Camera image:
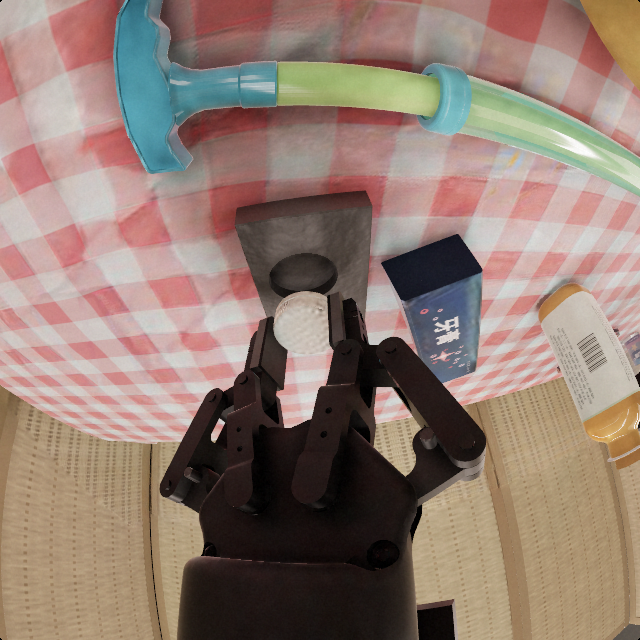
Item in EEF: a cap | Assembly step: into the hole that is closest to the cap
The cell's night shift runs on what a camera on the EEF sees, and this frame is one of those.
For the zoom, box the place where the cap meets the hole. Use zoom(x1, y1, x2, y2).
zoom(240, 220, 380, 360)
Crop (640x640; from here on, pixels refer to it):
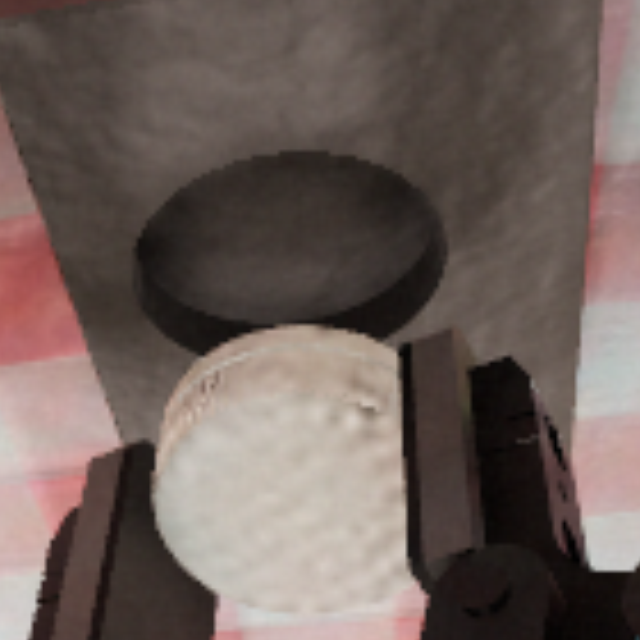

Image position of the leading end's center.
(307, 443)

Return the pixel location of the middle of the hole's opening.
(290, 268)

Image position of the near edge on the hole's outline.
(276, 153)

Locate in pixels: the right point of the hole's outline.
(447, 250)

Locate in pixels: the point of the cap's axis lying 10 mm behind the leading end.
(304, 498)

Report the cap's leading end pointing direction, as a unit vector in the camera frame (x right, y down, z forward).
[0.01, -0.66, 0.76]

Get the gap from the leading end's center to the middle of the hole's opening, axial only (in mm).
20.1 mm

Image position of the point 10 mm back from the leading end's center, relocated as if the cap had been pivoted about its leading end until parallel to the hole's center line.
(316, 511)

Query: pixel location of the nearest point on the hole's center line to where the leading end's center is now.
(305, 395)

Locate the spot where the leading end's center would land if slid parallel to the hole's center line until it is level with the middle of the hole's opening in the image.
(292, 318)

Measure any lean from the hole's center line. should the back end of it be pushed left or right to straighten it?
right

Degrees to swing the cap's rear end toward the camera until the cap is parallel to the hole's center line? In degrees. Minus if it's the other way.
-15

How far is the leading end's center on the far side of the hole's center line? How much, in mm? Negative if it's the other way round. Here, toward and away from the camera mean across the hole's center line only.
9.7

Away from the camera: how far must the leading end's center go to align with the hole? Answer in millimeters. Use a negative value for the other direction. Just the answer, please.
-9.7

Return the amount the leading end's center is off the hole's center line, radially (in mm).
9.7 mm
